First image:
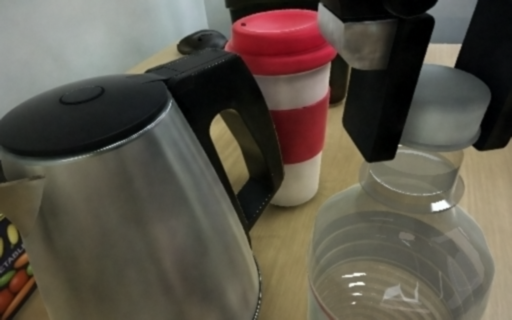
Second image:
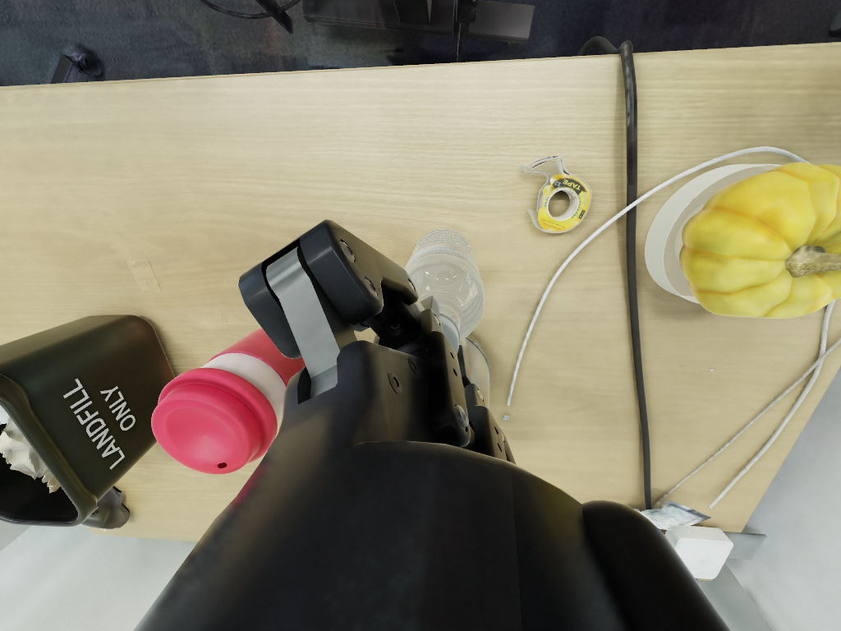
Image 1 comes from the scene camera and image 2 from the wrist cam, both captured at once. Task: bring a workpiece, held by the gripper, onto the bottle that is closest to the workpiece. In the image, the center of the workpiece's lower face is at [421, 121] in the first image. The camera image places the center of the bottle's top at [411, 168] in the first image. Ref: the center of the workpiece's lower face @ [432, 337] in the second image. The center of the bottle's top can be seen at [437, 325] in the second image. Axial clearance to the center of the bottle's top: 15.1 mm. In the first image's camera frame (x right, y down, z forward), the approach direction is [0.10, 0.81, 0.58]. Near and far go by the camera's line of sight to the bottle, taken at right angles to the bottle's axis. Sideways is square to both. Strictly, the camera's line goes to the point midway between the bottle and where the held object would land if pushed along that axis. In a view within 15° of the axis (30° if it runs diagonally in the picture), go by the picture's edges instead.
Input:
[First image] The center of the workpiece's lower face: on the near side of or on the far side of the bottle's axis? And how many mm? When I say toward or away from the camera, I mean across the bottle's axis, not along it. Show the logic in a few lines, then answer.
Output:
The first image: leading end at [421, 121], bottle at [411, 168]
The second image: leading end at [432, 337], bottle at [437, 325]
Let g be the gap along the axis, d the offset away from the first image's camera, and s the offset to the right in the first image
s ≈ -0.1 mm
In the first image it looks 13.5 mm out along the axis: 0.81 g + 0.59 d = 13.5
In the second image it looks -2.2 mm across the axis (right is positive): -1.0 d + 0.03 s = -2.2
Solving: g = 15.1 mm, d = 2.2 mm
Answer: far side, 2.2 mm

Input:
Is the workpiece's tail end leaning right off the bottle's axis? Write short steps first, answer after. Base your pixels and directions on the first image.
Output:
Leading end at [421, 121]
10 mm back along its center line: [431, 89]
If it were straight, that would be at [428, 89]
The difference has a component of 3.6 px right
At about 4.12 px/mm, that's 3.6 / 4.12 = 0.9 mm
Its tail end leans asin(0.9 / 10) = 5° that way, so its leading end points left
Answer: yes

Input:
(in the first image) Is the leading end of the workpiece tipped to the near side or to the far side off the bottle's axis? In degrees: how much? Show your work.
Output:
If it were straight, the workpiece would be seen about 61° from end-on
It's seen about 61° from end-on
Its tail end leans 61 - 61 = 0°
Answer: 0°
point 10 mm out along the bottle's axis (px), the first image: [417, 140]
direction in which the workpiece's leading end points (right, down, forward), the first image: [0.02, 0.78, 0.63]
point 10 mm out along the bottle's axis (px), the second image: [437, 333]
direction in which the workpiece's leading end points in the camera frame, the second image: [0.06, -0.32, 0.95]
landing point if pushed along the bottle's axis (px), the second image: [434, 325]
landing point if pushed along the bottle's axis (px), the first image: [411, 163]
